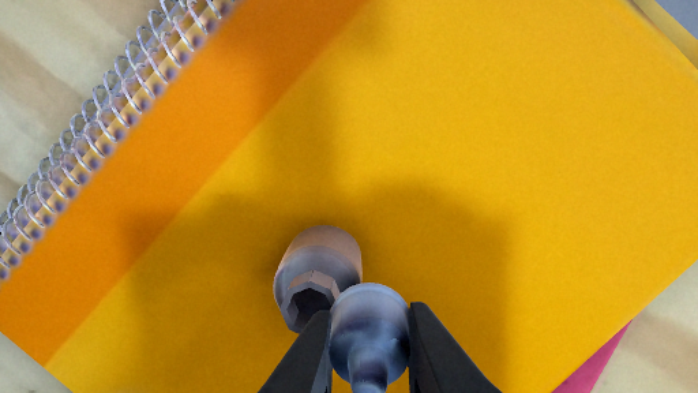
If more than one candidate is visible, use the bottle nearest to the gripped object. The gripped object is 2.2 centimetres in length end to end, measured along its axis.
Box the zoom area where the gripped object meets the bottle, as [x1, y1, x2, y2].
[230, 63, 560, 393]
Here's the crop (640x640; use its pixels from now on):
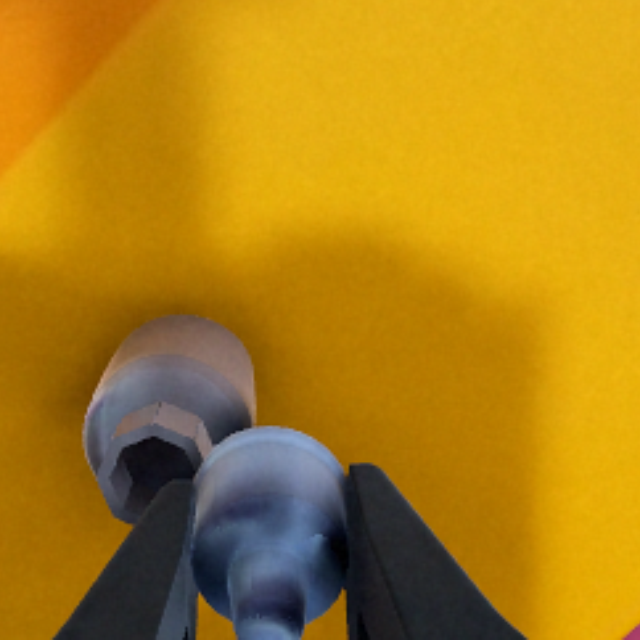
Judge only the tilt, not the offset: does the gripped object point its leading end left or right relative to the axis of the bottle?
left
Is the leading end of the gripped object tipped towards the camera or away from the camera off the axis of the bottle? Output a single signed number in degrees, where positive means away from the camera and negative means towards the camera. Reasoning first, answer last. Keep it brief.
Leading end at [272, 494]
20 mm back along its center line: [270, 620]
If it were straight, that would be at [270, 579]
The difference has a component of 42.3 px away from the camera
At about 10.54 px/mm, that's 42.3 / 10.54 = 4.0 mm
Its tail end leans asin(4.0 / 20) = 12° that way, so its leading end points towards the camera
Answer: -12
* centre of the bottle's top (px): [153, 478]
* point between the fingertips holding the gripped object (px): [270, 519]
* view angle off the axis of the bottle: 22 degrees
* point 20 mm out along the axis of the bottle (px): [127, 557]
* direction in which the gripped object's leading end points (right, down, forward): [0.05, -0.35, 0.93]
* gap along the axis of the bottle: 3.4 mm
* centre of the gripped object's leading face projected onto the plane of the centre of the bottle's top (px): [272, 482]
